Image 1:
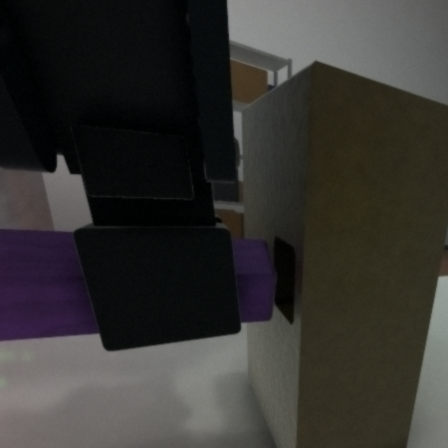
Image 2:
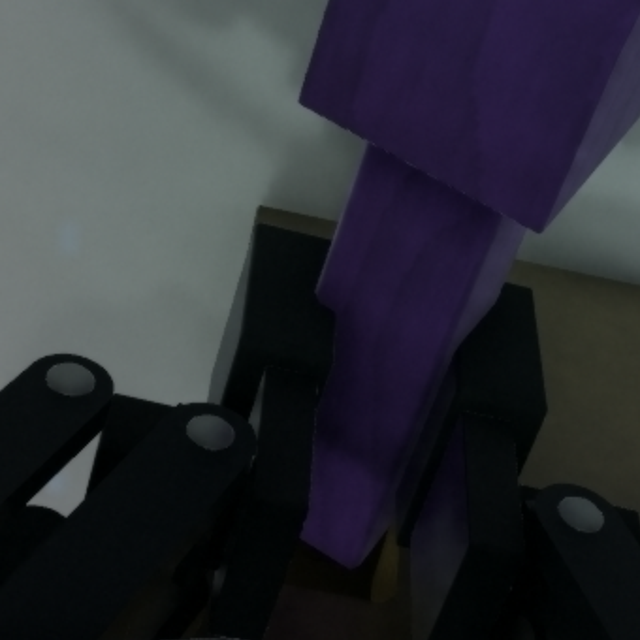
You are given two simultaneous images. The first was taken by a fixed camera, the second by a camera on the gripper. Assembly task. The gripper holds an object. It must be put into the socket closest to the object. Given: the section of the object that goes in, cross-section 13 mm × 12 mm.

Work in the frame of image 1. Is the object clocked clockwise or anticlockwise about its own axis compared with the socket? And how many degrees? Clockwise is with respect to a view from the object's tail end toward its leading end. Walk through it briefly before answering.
Across its leading end, its midline runs from (267, 303) to (272, 254)
Matched to the socket, that would run from (269, 310) to (270, 248)
So it's rolled about 24° clockwise
=> clockwise, 24°
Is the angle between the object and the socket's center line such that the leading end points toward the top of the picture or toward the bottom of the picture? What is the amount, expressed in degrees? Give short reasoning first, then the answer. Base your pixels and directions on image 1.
Leading end at (269, 280)
30 mm back along its center line: (74, 284)
If it were straight, that would be at (71, 287)
The difference has a component of 3.2 px toward the top of the picture
At about 6.44 px/mm, that's 3.2 / 6.44 = 0.5 mm
Its tail end leans asin(0.5 / 30) = 1° that way, so its leading end points toward the bottom of the picture
=> down, 1°
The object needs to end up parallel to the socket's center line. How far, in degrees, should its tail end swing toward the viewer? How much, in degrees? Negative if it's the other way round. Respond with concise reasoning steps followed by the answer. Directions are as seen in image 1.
Leading end at (269, 280)
30 mm back along its center line: (74, 284)
If it were straight, that would be at (71, 287)
The difference has a component of 3.1 px away from the viewer
At about 1.67 px/mm, that's 3.1 / 1.67 = 1.9 mm
Its tail end leans asin(1.9 / 30) = 4° that way, so its leading end points toward the viewer
=> 4
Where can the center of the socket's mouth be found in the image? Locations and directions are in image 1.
(283, 279)
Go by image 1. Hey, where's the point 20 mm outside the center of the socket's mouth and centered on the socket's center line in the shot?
(168, 282)
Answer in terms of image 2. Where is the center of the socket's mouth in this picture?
(321, 523)
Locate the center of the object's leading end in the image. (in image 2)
(328, 502)
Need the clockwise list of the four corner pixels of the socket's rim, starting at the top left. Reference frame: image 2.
(254, 448), (402, 478), (395, 605), (232, 574)
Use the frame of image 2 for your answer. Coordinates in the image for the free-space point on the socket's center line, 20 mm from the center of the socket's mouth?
(367, 365)
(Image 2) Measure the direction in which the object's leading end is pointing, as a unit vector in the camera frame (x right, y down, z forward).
[-0.27, 0.78, 0.56]
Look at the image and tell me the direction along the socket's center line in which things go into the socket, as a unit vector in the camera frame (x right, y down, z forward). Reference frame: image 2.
[-0.21, 0.80, 0.57]
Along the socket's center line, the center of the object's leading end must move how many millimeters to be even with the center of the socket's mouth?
2.7 mm
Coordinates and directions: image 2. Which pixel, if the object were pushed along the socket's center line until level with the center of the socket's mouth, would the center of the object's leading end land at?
(323, 521)
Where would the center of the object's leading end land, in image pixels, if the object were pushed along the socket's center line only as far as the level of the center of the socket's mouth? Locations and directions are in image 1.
(283, 280)
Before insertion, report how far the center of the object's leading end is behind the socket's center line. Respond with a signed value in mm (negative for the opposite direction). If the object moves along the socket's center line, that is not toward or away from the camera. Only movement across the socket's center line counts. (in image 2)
0.3
